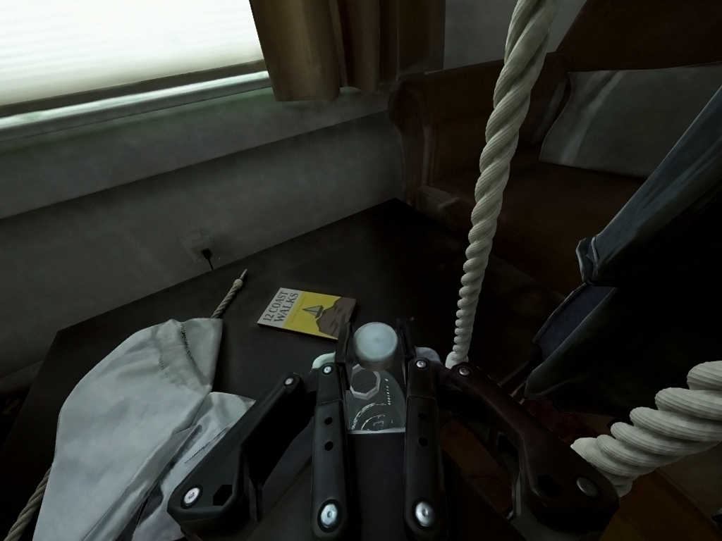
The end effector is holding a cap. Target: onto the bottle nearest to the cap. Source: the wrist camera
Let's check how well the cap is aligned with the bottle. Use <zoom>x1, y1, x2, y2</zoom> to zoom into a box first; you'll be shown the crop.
<zoom>310, 330, 420, 440</zoom>
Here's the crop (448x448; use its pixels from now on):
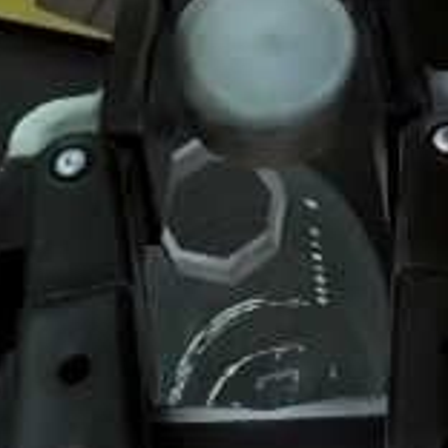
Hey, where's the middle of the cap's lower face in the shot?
(268, 83)
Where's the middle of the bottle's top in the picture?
(215, 196)
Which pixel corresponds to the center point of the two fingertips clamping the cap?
(264, 8)
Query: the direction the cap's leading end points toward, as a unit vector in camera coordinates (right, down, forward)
[0.13, 0.77, 0.63]
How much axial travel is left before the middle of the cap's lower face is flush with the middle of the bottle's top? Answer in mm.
28.2 mm
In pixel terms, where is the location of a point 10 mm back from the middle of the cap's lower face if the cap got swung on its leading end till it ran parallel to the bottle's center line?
(263, 52)
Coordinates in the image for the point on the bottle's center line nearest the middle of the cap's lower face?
(195, 123)
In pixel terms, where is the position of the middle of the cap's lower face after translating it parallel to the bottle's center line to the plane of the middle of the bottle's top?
(280, 159)
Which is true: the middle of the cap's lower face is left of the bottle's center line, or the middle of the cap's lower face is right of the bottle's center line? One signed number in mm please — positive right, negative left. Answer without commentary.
12.7
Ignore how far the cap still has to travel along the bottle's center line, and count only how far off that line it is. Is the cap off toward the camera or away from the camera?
away from the camera
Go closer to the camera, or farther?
Closer.
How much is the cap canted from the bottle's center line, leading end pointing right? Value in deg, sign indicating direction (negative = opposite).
0
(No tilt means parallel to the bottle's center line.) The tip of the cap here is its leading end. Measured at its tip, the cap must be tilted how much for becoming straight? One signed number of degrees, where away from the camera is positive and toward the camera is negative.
+4°
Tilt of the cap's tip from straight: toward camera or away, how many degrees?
Toward, 4°
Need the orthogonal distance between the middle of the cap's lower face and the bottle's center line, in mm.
13.3 mm
